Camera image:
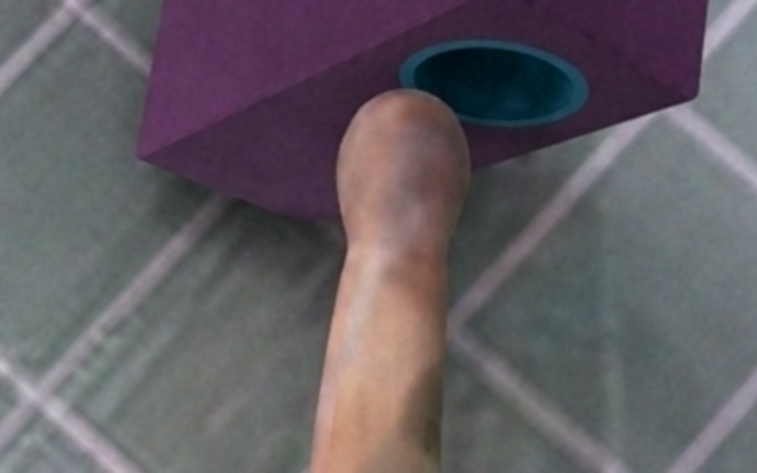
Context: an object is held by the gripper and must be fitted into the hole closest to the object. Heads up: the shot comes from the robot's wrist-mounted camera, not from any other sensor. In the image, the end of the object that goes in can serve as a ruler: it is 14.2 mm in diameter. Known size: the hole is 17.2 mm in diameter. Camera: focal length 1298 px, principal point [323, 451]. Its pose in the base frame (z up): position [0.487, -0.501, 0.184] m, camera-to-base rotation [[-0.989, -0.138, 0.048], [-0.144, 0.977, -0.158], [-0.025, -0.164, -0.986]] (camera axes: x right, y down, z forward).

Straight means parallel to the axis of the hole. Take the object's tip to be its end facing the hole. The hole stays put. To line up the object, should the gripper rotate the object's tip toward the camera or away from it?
Rotate the tip 2° toward the camera.
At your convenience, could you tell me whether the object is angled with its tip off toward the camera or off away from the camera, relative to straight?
Away
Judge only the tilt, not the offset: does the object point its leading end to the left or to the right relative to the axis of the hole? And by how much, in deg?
Left, 7°
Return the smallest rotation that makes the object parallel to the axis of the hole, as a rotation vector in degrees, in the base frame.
[-2, 0, -7]
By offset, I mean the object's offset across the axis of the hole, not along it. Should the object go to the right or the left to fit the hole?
It should go to the right.
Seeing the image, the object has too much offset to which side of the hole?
The left
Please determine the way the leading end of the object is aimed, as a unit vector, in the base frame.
[0.11, -0.99, -0.03]
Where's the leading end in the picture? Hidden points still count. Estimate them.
[406, 95]
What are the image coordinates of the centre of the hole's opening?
[493, 86]
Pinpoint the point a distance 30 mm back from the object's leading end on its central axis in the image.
[400, 364]
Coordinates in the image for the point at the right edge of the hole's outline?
[573, 95]
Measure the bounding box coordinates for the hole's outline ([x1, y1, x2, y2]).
[412, 47, 573, 120]
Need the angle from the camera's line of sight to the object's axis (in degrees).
63°
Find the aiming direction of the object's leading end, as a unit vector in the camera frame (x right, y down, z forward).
[0.03, -0.98, 0.19]
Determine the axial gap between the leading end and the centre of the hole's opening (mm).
2 mm
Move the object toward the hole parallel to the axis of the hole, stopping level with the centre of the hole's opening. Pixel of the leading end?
[408, 76]
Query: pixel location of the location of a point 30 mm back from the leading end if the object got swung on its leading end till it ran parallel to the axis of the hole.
[367, 364]
